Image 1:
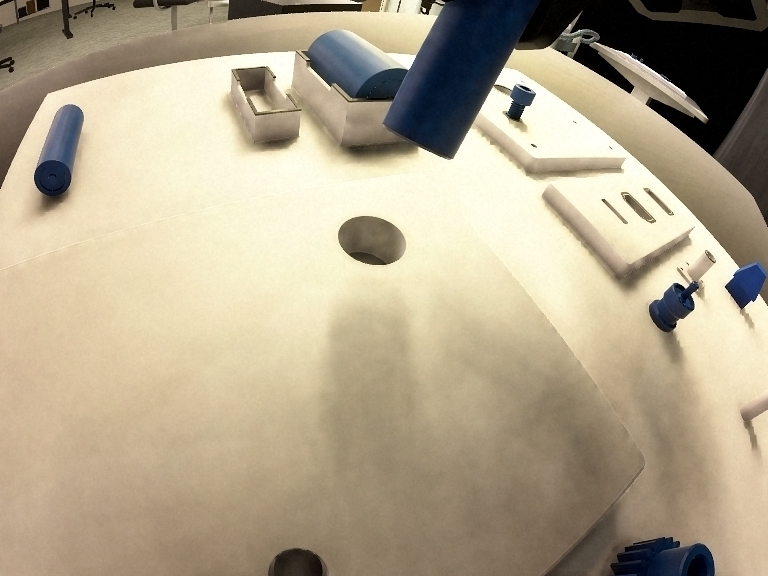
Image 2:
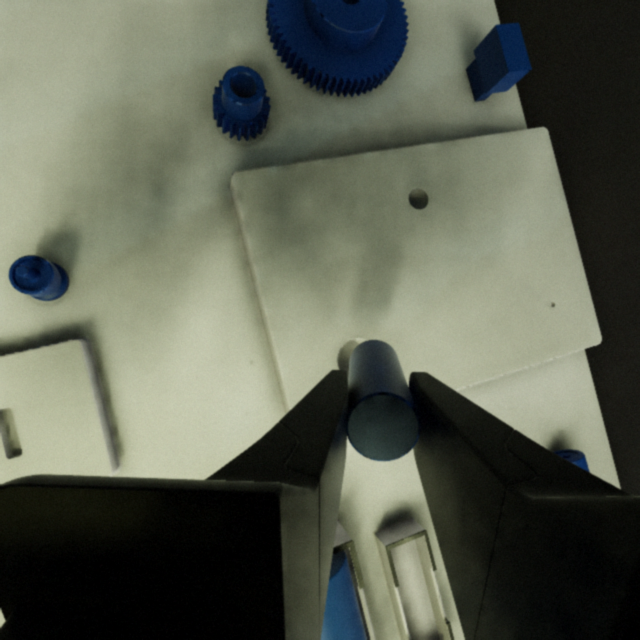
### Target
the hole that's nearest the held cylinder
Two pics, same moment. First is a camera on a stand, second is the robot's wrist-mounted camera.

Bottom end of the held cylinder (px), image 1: (416, 142)
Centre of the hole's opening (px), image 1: (372, 238)
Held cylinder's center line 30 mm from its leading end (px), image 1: (484, 17)
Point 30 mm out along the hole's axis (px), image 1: (403, 129)
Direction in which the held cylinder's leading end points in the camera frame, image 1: [-0.43, 0.78, 0.44]
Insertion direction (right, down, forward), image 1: [-0.21, 0.61, 0.76]
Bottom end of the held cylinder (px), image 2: (373, 363)
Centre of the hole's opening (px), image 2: (358, 359)
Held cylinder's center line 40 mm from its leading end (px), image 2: (380, 411)
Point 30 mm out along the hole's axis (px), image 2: (388, 361)
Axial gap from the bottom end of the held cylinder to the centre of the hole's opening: 27.0 mm
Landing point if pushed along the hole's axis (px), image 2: (348, 361)
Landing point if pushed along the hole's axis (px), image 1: (387, 236)

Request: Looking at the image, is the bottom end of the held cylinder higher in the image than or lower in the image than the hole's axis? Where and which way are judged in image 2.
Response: Lower

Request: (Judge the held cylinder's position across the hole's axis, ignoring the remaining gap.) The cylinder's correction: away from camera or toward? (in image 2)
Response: Away from the camera.

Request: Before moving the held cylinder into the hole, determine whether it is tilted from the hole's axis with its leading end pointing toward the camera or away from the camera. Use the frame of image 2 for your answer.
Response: Away

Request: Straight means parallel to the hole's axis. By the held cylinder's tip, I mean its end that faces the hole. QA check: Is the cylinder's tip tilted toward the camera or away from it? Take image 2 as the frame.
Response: The tip is tilted 18° away from the camera.

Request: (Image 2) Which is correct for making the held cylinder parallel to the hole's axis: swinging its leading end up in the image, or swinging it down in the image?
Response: Down

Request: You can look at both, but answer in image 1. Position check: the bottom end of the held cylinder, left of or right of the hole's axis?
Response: Right

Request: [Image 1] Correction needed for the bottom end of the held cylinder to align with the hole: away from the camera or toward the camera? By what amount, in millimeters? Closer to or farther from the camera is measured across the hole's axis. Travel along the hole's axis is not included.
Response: Toward, 2.3 mm

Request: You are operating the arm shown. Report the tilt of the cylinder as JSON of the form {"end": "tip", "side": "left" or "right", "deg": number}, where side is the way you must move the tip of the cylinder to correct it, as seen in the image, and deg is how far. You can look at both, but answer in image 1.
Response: {"end": "tip", "side": "right", "deg": 10}

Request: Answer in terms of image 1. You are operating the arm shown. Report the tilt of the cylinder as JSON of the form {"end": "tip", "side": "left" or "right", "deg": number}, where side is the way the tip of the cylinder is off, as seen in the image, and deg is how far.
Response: {"end": "tip", "side": "left", "deg": 10}
